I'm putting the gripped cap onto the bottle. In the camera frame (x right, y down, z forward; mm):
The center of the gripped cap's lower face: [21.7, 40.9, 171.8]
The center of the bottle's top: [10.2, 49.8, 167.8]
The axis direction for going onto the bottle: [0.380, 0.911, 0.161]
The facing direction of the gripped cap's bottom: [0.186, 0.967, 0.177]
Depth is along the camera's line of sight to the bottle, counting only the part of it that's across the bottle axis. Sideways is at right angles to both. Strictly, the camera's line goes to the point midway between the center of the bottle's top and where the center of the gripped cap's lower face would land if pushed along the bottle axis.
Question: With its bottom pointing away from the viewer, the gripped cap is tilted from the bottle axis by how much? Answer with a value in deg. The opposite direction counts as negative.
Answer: 1
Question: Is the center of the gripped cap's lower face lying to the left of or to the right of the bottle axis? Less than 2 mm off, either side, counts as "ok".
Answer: Right
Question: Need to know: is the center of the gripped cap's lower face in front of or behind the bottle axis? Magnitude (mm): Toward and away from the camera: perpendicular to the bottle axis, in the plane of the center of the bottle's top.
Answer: 4.3 mm behind
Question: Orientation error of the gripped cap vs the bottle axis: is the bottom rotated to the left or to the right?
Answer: Left
